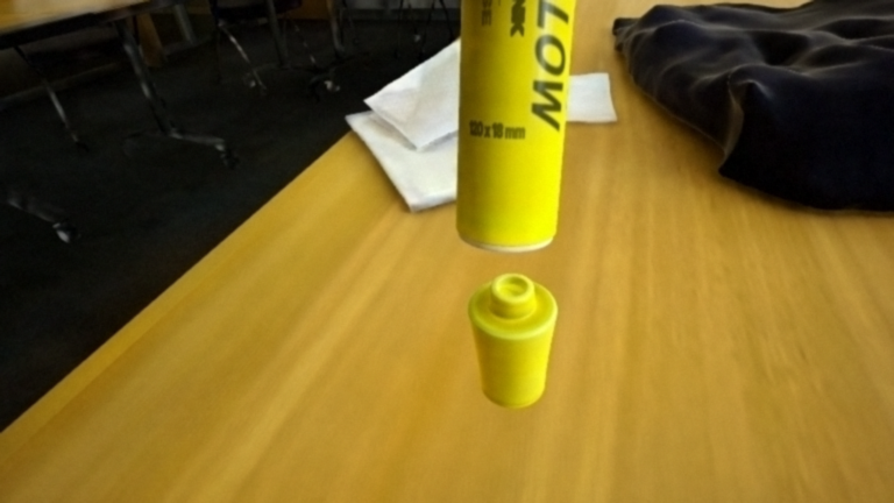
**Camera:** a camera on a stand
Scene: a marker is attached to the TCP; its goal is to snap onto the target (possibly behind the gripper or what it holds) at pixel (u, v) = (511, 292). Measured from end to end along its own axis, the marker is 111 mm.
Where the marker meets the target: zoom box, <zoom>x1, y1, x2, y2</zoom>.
<zoom>360, 70, 660, 370</zoom>
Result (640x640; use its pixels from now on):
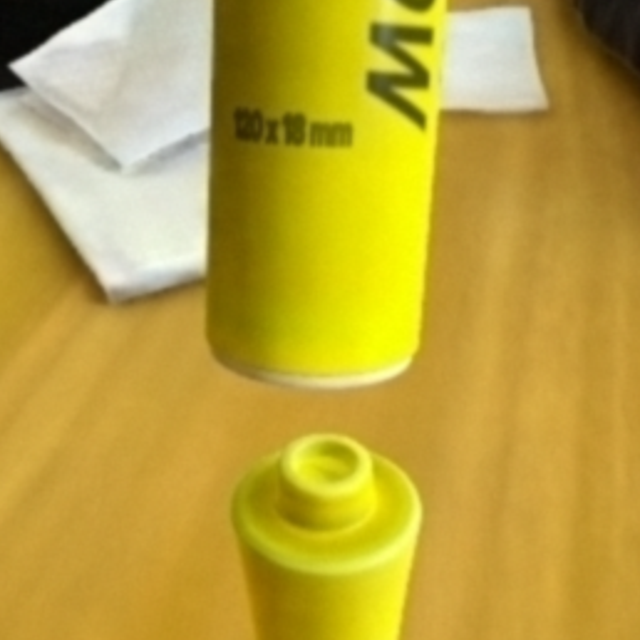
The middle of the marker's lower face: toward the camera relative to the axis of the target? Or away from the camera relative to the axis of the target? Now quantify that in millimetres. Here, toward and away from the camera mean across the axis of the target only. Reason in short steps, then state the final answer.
Lower end at (309, 352), target at (323, 475)
Gap along the axis ≈ 15.3 mm
Pushed straight on, it lands at (310, 485)
Its miss has a component of 10.2 px toward the camera
Scale that way ≈ 6.89 px/mm
Offset = 10.2 / 6.89 = 1.5 mm
=> Toward, 1.5 mm
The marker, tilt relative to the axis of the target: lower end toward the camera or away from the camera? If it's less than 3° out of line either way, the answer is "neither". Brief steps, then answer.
If it were straight, the marker would be seen about 56° from end-on
It's seen about 70° from end-on
Its back end leans 70 - 56 = 14° away from the camera, so its lower end points toward the camera
=> Toward
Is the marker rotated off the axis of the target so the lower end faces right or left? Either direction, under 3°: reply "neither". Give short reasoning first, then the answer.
Lower end at (309, 352)
20 mm back along its center line: (322, 117)
If it were straight, that would be at (306, 134)
The difference has a component of 16.6 px right
At about 12.98 px/mm, that's 16.6 / 12.98 = 1.3 mm
Its back end leans asin(1.3 / 20) = 4° that way, so its lower end points left
=> Left
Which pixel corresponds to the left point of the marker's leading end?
(205, 347)
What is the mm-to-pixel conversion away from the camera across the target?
6.8
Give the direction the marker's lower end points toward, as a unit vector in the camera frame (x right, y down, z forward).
[-0.01, 0.92, 0.38]
